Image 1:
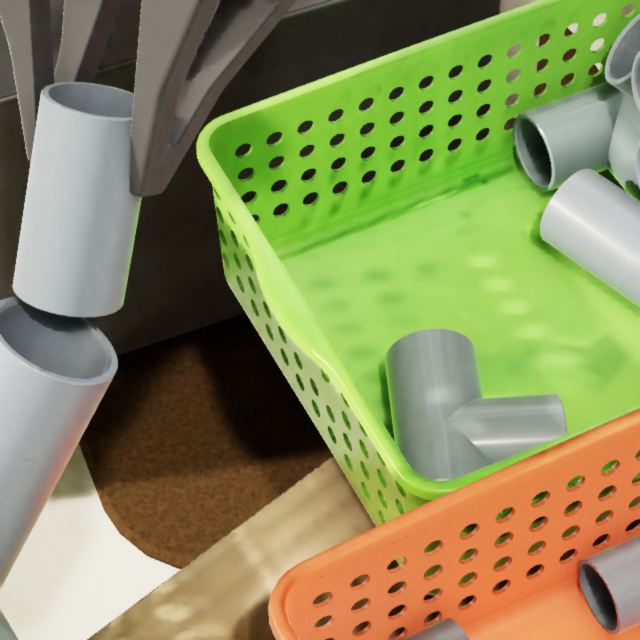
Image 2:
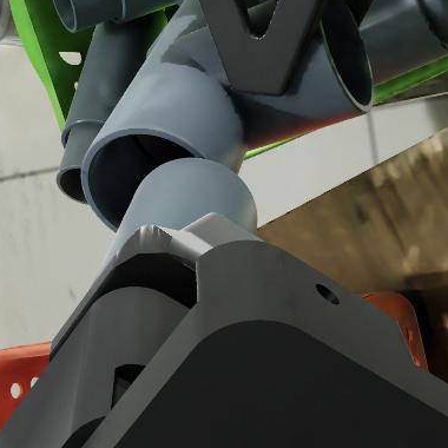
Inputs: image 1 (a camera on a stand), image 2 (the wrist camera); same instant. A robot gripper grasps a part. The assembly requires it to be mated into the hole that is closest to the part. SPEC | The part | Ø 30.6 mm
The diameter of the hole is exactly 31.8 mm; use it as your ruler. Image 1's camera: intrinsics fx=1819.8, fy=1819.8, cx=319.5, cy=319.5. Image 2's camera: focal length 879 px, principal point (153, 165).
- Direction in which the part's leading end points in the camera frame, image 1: [-0.20, 0.91, 0.38]
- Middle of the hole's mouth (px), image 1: (54, 338)
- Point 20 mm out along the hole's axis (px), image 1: (83, 280)
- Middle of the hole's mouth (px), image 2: (151, 191)
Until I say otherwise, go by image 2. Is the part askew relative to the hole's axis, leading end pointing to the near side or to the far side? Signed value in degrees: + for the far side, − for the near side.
17
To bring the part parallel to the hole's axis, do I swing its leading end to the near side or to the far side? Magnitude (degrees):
Near side, 17 deg
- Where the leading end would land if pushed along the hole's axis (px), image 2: (201, 200)
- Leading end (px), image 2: (193, 217)
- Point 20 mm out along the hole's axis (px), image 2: (126, 239)
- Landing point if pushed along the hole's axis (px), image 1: (58, 314)
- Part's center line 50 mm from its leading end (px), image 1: (95, 122)
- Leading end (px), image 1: (68, 294)
